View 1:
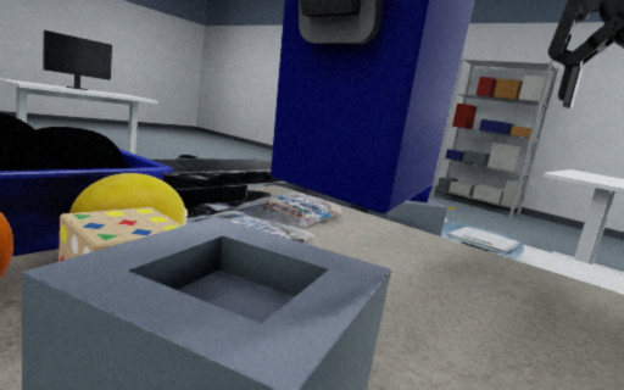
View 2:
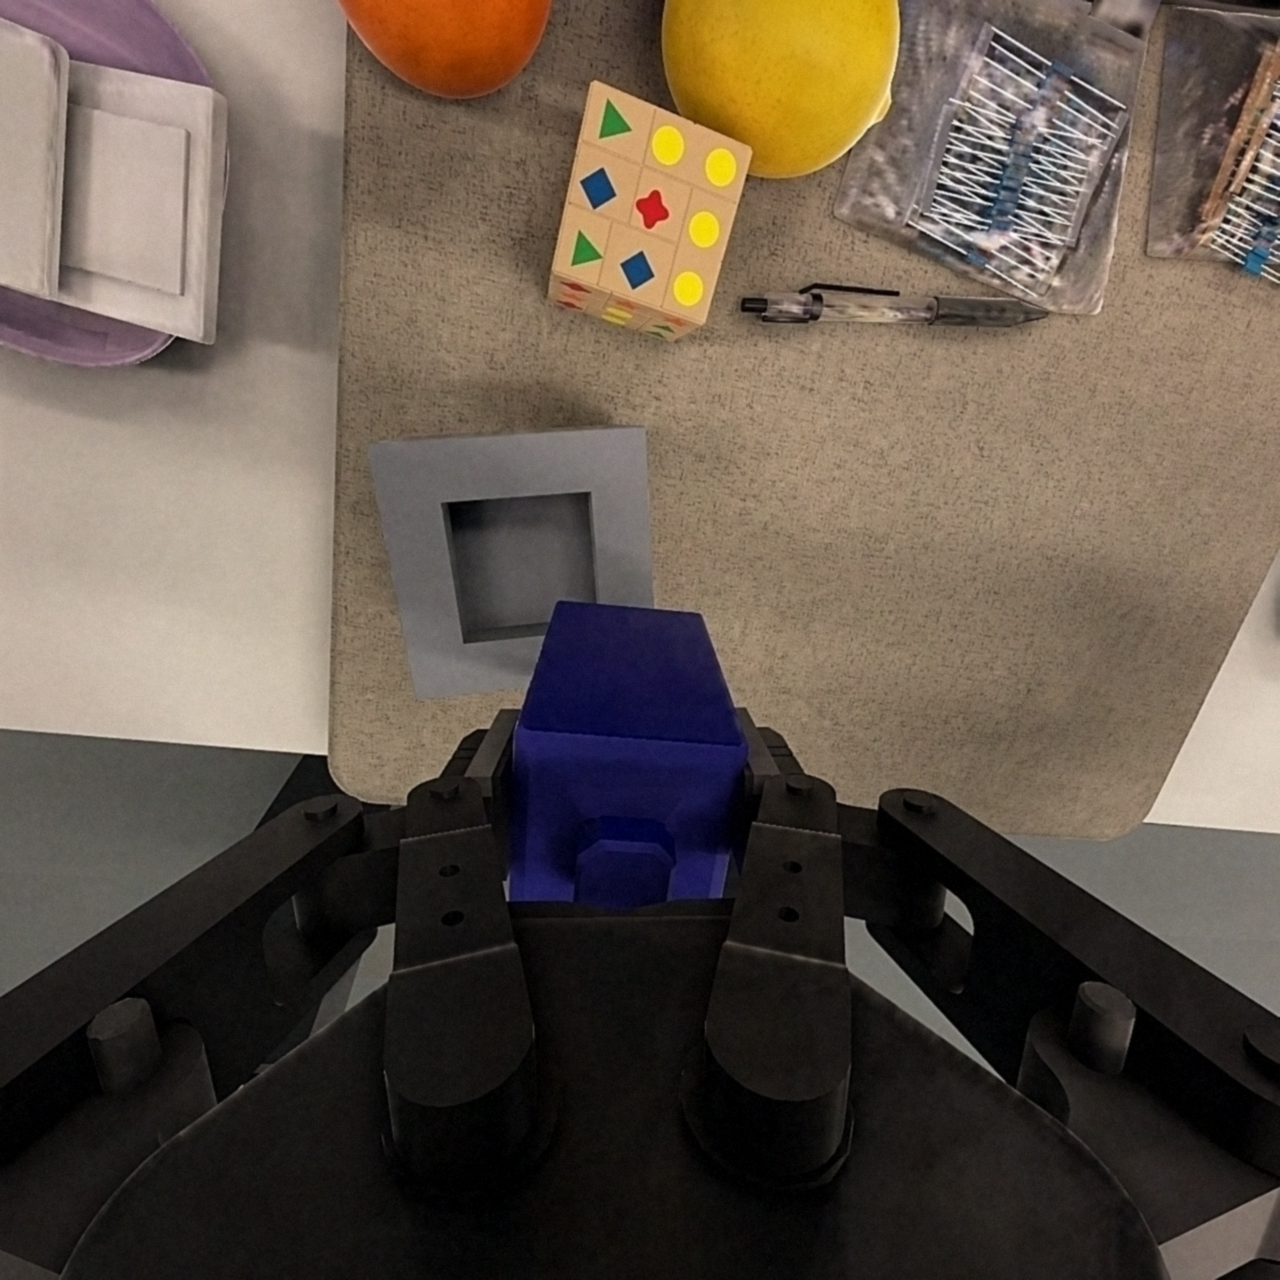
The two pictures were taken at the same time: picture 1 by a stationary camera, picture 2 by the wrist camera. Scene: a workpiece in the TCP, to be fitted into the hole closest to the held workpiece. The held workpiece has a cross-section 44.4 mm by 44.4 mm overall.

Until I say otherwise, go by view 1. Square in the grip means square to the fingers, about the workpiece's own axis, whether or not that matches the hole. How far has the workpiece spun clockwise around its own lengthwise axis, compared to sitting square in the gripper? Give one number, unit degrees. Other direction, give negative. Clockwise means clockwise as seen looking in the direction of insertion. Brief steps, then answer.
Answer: Across its leading end, its midline runs from (305, 166) to (412, 198)
Square in the fingers, that would run from (302, 167) to (414, 197)
So it's rolled about 6° clockwise
Answer: 6
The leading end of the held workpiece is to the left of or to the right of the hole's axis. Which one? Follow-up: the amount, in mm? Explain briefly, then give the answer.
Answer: Leading end at (354, 181), hole at (237, 270)
Gap along the axis ≈ 34.7 mm
Pushed straight in, it lands at (339, 270)
Its miss has a component of 99.9 px to the right
Scale that way ≈ 2.75 px/mm
Offset = 99.9 / 2.75 = 36.3 mm
Answer: right, 36.3 mm
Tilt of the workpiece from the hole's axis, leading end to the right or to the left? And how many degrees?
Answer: right, 2°
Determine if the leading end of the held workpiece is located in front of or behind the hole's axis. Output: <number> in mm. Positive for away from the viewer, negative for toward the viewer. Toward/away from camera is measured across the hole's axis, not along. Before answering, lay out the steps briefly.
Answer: View 1: leading end at (354, 181), hole at (237, 270)
View 2: leading end at (623, 672), hole at (525, 569)
Let g be the gap along the axis, d the offset away from view 1's camera, and s the offset to the right in view 1
s ≈ 36.3 mm
In view 1 it looks 35.2 mm out along the axis: 0.92 g + 0.4 d - 0.06 s = 35.2
In view 2 it looks 30.7 mm across the axis (right is positive): 0.85 d + 0.53 s = 30.7
Solving: g = 34.8 mm, d = 13.5 mm
Answer: 13.5
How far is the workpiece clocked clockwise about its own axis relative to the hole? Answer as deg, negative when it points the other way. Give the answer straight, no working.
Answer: 9
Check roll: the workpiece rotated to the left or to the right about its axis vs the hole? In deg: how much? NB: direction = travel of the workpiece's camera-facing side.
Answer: left, 9°
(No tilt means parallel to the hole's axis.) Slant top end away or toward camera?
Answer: away
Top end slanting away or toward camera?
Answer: toward
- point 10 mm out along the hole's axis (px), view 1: (241, 242)
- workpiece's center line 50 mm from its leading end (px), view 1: (378, 34)
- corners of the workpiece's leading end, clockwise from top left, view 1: (268, 177), (334, 157), (433, 185), (385, 216)
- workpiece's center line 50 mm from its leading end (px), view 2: (623, 758)
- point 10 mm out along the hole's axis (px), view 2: (525, 576)
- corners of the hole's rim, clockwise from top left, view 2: (439, 502), (591, 490), (602, 629), (462, 644)
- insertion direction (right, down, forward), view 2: [-0.16, -0.33, 0.93]
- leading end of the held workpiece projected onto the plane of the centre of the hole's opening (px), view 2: (609, 636)
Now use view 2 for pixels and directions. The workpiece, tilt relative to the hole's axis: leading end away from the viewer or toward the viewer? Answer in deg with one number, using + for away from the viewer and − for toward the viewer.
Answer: 0
